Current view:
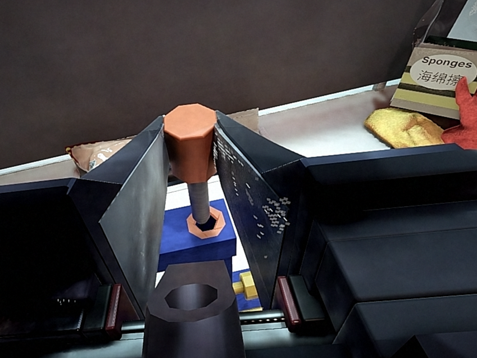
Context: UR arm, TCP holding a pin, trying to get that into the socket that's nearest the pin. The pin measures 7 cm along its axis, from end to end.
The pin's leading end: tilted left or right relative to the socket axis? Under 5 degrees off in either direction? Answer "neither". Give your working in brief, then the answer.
Leading end at (201, 219)
50 mm back along its center line: (194, 157)
If it were straight, that would be at (191, 153)
The difference has a component of 1.8 px right
At about 2.34 px/mm, that's 1.8 / 2.34 = 0.8 mm
Its back end leans asin(0.8 / 50) = 1° that way, so its leading end points left
=> neither

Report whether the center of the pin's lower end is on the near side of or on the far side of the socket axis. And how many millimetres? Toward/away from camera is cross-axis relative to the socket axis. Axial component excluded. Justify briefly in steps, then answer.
Leading end at (201, 219), socket at (205, 221)
Gap along the axis ≈ 9.5 mm
Pushed straight in, it lands at (203, 228)
Its miss has a component of 6.3 px to the near side
Scale that way ≈ 1.42 px/mm
Offset = 6.3 / 1.42 = 4.4 mm
=> 4.4 mm to the near side

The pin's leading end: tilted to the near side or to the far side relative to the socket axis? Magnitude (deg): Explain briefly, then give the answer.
If it were straight, the pin would be seen about 35° from end-on
It's seen about 32° from end-on
Its back end leans 35 - 32 = 3° to the near side, so its leading end points to the far side
=> 3 degrees to the far side
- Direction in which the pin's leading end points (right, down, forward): [0.09, 0.63, 0.77]
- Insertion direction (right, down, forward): [0.11, 0.67, 0.73]
